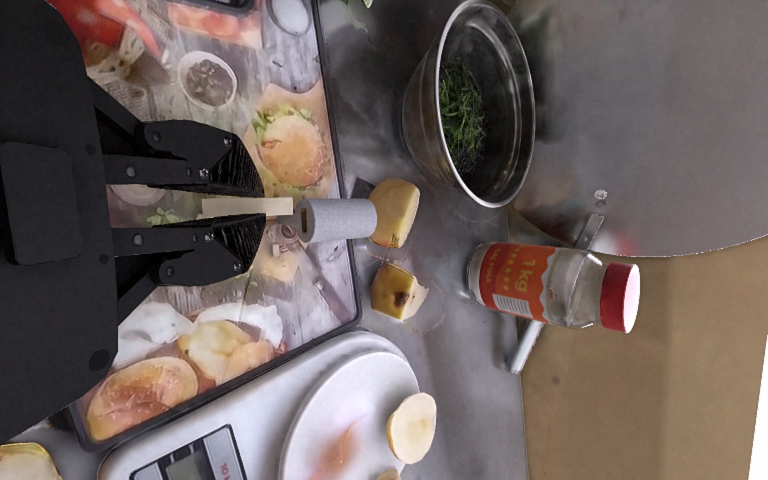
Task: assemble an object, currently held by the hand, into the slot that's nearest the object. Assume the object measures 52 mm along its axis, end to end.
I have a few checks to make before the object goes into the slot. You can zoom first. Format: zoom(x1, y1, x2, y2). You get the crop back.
zoom(220, 150, 330, 260)
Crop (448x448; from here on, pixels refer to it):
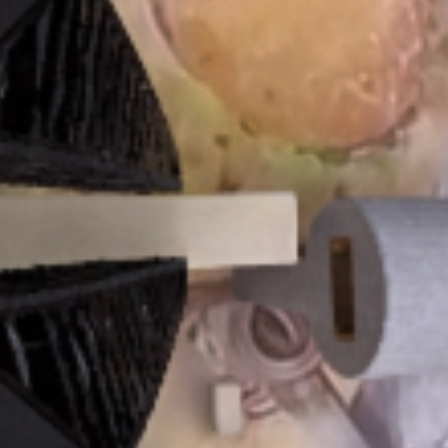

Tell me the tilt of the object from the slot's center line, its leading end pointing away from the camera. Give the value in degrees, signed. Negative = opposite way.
-17

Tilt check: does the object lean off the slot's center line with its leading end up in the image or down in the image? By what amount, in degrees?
0 degrees

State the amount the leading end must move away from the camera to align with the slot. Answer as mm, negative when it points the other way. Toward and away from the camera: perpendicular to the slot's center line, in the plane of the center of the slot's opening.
-2.3

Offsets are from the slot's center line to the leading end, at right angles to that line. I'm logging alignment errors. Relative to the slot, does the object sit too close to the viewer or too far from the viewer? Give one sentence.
It sits too far from the viewer.

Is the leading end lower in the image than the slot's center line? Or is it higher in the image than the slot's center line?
higher

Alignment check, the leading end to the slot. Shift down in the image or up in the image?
down

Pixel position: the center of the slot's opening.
(342, 289)

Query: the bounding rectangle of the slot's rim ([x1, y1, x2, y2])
[330, 244, 354, 334]

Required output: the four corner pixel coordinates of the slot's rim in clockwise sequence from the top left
(330, 244), (350, 244), (354, 334), (334, 332)

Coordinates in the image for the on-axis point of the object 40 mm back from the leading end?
(20, 233)

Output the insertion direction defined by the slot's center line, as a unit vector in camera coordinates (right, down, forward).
[0.75, -0.08, 0.65]

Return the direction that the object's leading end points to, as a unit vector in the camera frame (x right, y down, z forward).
[0.91, -0.07, 0.40]

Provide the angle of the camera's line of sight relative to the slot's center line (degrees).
63 degrees

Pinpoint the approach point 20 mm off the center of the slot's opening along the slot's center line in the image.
(222, 294)

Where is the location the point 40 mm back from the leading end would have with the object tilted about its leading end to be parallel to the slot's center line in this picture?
(29, 231)

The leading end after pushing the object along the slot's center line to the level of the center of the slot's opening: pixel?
(332, 227)
